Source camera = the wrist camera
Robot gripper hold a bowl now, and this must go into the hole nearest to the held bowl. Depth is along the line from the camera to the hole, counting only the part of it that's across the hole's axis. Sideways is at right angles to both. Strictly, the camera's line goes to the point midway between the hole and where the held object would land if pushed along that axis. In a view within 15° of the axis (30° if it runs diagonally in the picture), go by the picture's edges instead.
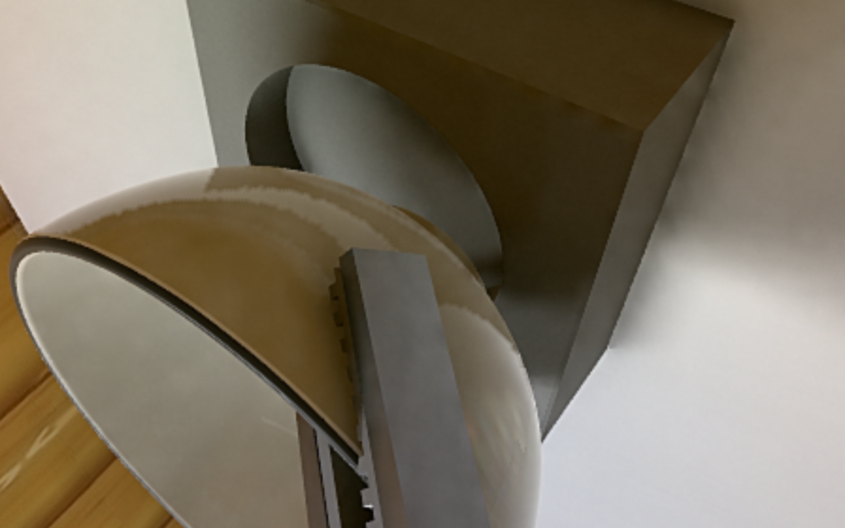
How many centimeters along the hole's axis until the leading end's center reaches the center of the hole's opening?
1.22 cm

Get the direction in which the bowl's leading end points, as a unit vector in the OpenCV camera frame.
[0.62, -0.62, 0.49]

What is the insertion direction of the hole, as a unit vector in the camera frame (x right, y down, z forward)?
[0.62, -0.62, 0.48]

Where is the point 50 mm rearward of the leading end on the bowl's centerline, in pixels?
[269, 430]

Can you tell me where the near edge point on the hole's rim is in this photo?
[433, 126]

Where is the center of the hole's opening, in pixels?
[363, 208]

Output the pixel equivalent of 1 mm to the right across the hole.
4.0

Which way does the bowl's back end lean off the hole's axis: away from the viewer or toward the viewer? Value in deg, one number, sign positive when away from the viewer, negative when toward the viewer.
-0.3

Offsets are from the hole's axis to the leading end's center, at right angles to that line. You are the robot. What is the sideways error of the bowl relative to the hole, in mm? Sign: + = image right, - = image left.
+19.3 mm

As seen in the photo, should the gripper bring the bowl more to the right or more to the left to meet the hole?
It should bring it more to the left.

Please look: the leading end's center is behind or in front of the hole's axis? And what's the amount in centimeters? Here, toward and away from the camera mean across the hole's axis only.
In front, 1.29 cm

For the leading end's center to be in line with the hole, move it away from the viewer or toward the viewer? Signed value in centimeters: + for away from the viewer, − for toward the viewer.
1.29

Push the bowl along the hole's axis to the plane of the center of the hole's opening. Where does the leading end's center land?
[442, 242]

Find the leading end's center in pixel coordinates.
[412, 274]

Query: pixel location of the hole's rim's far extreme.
[314, 266]
